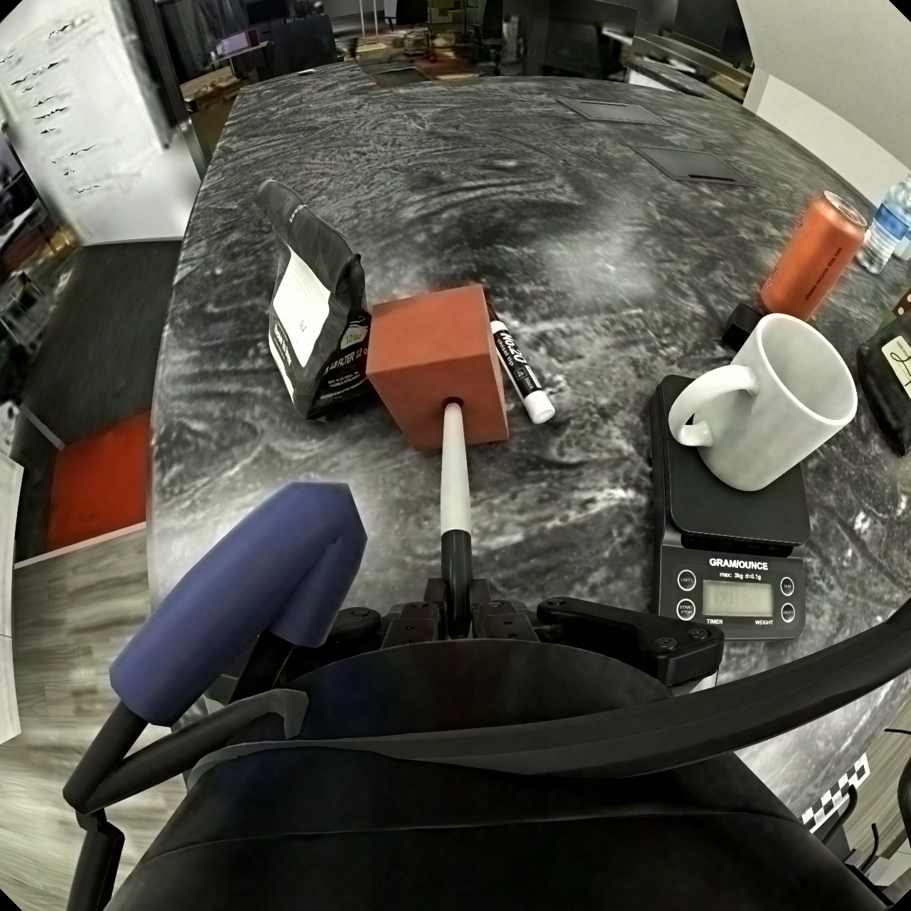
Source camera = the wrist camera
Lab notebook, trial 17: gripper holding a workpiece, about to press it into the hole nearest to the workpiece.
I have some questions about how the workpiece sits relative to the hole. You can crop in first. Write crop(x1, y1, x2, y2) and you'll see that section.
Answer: crop(390, 370, 500, 480)
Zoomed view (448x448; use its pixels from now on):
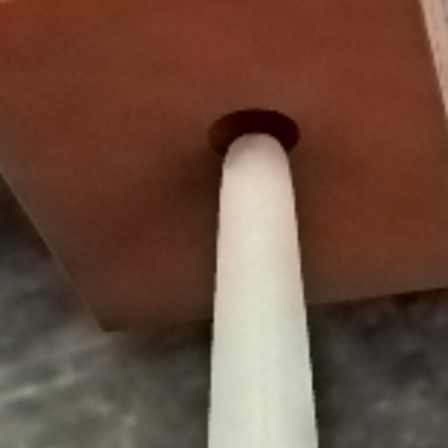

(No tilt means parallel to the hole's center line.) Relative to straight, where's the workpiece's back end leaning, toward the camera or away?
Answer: It's leaning toward the camera.

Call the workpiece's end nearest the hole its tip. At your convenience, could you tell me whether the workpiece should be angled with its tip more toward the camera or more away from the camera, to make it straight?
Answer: Toward

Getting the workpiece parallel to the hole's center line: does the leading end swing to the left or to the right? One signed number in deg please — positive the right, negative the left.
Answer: -1

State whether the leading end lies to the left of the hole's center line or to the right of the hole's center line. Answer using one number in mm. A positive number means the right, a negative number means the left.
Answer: 0.2
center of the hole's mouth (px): [253, 135]
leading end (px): [255, 146]
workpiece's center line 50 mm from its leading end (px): [261, 419]
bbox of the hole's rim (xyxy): [207, 109, 299, 161]
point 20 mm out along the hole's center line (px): [258, 256]
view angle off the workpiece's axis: 42°
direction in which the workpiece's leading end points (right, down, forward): [-0.02, -0.75, 0.66]
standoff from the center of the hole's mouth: 1.7 mm
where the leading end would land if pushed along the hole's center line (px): [255, 136]
